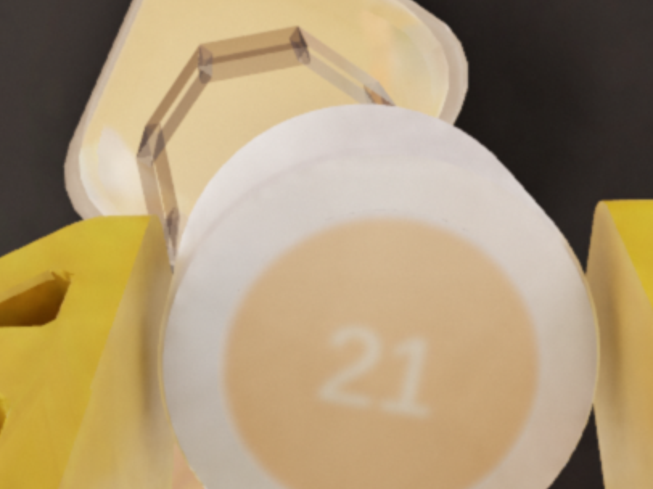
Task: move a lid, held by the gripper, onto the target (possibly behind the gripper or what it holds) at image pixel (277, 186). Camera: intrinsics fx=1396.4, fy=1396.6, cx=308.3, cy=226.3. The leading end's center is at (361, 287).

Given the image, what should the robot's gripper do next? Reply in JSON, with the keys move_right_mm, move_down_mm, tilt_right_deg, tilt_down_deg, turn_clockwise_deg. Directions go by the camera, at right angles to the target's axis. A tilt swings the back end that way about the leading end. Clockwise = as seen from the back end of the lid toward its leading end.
{"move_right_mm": -6.0, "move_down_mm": -5.9, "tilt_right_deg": 2, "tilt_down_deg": 1, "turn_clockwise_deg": 0}
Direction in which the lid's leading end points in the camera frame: [-0.03, -0.23, 0.97]
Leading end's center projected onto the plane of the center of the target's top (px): (350, 255)
